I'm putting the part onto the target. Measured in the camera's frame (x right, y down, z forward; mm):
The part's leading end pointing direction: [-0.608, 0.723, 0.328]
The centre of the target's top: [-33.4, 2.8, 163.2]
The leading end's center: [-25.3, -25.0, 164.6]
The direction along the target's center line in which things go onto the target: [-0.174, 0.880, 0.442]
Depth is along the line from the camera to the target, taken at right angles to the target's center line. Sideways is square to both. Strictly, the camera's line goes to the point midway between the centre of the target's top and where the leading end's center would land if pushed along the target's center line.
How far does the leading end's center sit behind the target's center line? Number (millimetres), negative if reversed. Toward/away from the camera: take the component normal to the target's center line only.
+13.2

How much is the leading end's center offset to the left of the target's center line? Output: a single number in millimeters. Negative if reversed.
-5.4

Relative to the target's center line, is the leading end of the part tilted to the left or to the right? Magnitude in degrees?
Left, 27.5°
